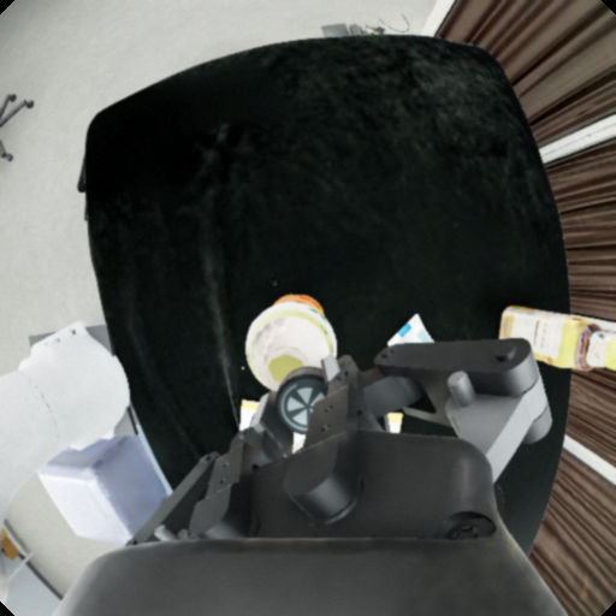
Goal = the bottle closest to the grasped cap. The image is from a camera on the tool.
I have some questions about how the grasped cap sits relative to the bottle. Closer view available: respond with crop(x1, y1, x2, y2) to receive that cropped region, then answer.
crop(210, 310, 370, 470)
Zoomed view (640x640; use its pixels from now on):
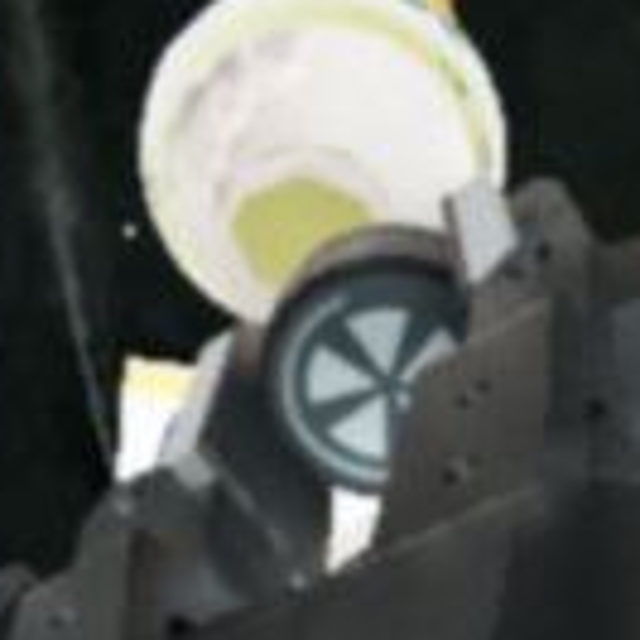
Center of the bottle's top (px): (302, 255)
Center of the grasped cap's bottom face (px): (393, 340)
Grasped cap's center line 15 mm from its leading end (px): (389, 382)
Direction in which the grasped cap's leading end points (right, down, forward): [0.03, -0.04, 1.00]
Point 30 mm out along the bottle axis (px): (286, 341)
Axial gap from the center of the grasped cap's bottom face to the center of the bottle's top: 11.1 mm
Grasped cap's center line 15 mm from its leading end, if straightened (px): (395, 389)
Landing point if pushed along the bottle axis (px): (392, 309)
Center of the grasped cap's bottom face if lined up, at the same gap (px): (297, 283)

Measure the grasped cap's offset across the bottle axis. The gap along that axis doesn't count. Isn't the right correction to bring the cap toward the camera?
Yes

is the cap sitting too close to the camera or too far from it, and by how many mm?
too far from the camera, 7.0 mm

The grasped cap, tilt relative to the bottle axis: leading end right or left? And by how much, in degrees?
Right, 2.8°
